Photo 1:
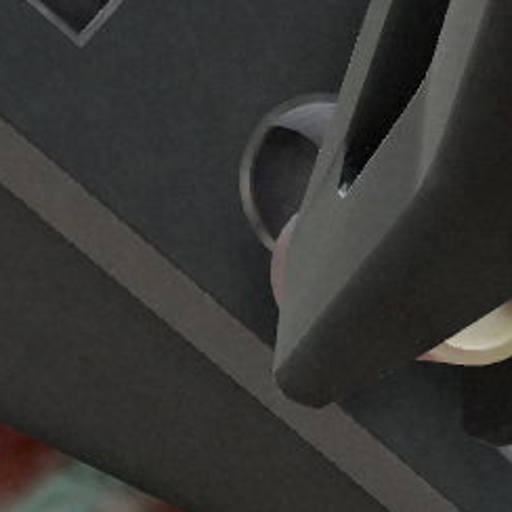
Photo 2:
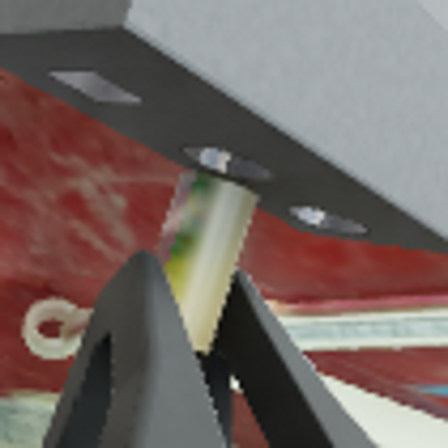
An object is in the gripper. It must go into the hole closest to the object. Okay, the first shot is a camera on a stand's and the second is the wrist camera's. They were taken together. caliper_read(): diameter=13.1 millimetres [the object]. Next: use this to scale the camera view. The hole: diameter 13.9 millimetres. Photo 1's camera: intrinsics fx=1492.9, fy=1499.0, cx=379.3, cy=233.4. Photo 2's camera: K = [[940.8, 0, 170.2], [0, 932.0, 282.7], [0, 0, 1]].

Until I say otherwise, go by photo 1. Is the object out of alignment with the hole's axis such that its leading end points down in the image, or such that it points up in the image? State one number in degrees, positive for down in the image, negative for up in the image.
-1.1
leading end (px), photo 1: [343, 272]
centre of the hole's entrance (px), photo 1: [326, 182]
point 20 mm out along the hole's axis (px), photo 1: [415, 159]
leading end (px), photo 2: [219, 185]
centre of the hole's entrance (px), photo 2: [227, 163]
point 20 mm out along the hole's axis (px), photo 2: [189, 283]
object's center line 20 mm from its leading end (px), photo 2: [182, 300]
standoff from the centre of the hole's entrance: 2.2 mm
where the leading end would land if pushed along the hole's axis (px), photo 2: [223, 173]
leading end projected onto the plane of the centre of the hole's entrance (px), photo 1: [334, 273]

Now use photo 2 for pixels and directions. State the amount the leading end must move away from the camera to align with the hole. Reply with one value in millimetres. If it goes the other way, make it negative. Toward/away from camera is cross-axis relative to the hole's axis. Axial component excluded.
-7.8
